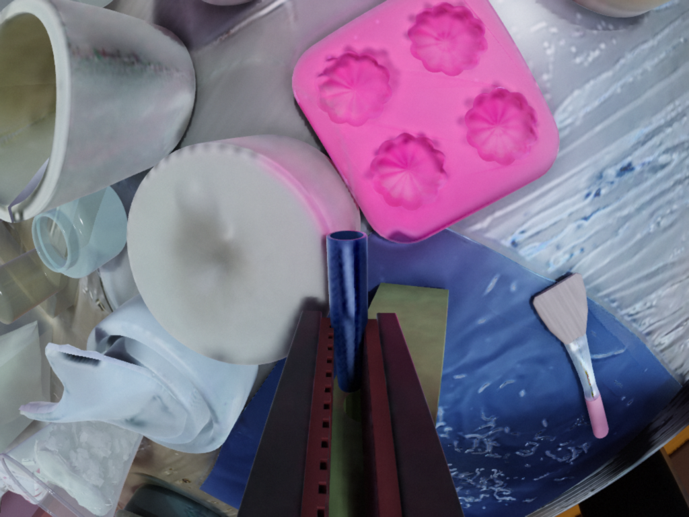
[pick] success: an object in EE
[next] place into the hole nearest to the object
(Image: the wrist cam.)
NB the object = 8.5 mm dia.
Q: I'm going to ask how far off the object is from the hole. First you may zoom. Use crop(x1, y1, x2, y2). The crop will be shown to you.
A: crop(250, 280, 430, 460)
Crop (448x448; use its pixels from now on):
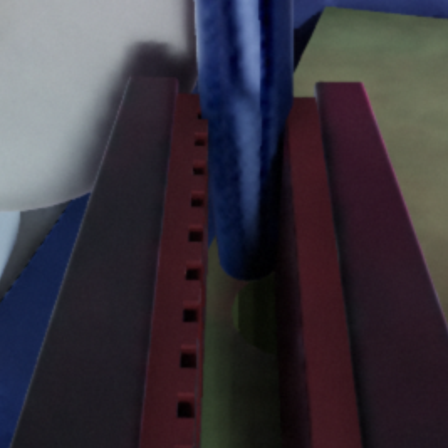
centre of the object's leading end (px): [250, 268]
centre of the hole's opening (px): [295, 311]
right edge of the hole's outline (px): [359, 310]
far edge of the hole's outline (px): [294, 268]
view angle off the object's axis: 50 deg
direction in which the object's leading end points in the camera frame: [0.03, 0.94, 0.33]
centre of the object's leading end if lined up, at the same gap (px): [296, 280]
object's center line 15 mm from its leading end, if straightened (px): [249, 150]
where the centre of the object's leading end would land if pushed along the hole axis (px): [250, 298]

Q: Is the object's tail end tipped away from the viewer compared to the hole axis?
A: yes

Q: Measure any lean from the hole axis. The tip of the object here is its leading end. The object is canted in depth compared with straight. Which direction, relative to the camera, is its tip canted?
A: Toward the camera

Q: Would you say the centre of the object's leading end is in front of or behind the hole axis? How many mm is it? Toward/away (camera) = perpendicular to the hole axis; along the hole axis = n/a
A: 1.9 mm behind

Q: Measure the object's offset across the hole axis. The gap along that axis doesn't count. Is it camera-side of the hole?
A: No.

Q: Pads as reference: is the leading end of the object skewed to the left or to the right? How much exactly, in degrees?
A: 3 deg right
